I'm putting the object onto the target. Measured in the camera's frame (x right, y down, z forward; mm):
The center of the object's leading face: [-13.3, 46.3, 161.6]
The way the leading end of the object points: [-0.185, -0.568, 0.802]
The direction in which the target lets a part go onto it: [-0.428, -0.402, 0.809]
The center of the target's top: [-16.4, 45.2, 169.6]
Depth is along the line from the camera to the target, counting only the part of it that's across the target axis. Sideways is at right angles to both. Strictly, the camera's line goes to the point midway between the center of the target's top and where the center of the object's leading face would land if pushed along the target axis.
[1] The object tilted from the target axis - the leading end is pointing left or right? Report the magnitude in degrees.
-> Right, 16.6°
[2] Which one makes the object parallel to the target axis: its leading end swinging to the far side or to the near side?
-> Far side
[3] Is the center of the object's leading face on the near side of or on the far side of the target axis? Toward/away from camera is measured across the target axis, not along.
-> Near side
